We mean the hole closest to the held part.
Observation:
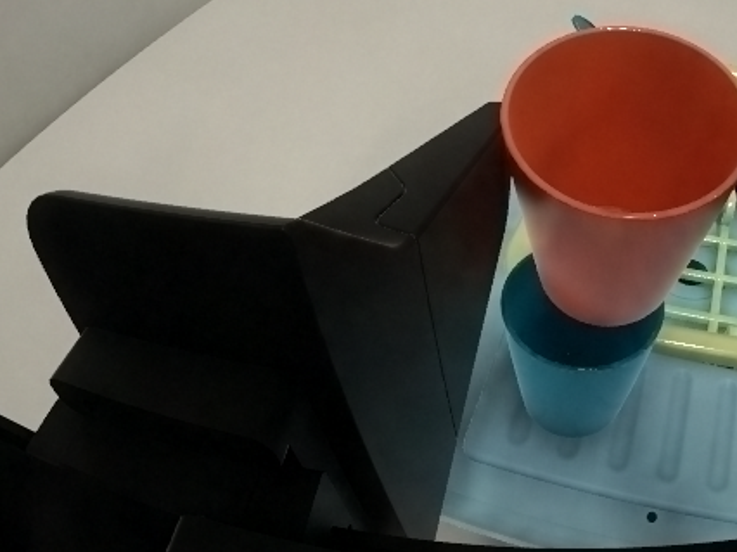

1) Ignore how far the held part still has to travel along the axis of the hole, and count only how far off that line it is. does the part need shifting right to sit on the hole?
no
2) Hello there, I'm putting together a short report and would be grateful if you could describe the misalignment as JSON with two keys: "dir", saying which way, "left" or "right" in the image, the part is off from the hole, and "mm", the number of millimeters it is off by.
{"dir": "right", "mm": 4.5}
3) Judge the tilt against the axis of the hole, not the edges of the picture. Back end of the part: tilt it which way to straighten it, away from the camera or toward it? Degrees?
Away from the camera, 11°
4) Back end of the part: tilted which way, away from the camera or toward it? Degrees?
Toward the camera, 11°
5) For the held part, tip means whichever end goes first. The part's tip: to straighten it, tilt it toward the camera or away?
Toward, by 11°.
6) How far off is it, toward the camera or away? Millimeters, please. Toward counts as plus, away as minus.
+1.9 mm
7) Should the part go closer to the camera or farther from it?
Farther
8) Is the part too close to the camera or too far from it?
Too close
